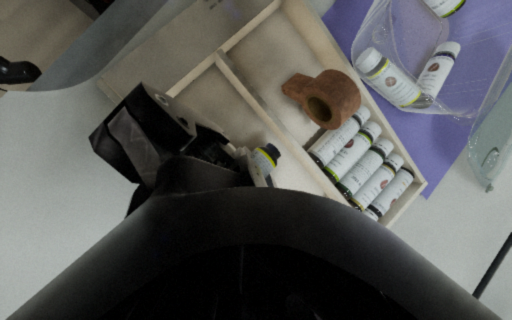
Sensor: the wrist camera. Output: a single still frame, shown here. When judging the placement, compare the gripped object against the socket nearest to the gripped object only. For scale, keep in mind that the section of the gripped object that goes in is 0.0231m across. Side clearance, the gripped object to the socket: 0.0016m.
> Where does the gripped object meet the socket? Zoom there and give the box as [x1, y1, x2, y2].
[230, 80, 350, 200]
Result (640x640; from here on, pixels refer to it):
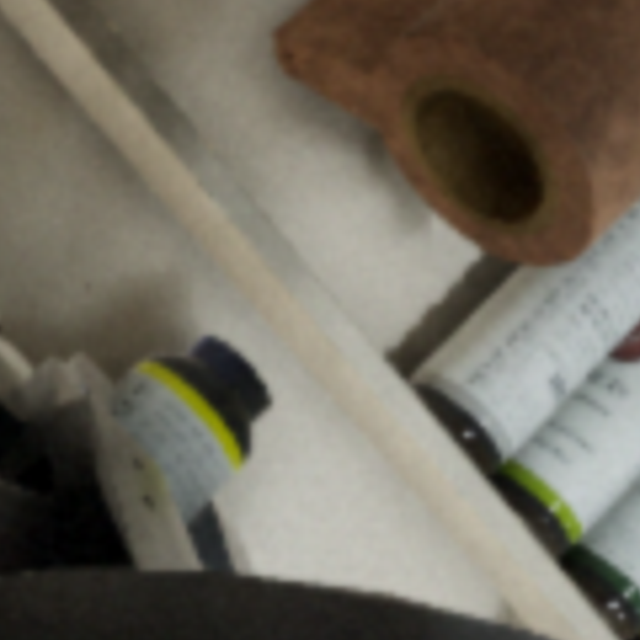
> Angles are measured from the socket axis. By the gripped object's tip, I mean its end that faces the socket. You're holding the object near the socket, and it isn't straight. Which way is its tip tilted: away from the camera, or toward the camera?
away
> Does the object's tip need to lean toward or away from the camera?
It needs to lean toward the camera.
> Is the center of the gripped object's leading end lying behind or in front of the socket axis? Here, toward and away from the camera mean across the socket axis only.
behind
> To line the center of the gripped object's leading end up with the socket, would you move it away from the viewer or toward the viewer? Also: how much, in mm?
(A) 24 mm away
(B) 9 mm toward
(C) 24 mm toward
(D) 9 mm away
B
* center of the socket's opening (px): (475, 158)
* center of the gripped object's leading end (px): (235, 372)
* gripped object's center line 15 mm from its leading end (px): (171, 433)
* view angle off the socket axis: 59°
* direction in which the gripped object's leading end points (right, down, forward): [0.71, -0.67, 0.22]
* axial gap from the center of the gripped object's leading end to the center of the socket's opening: 51 mm
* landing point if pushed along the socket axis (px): (452, 177)
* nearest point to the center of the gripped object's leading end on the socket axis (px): (246, 364)
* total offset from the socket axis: 9 mm
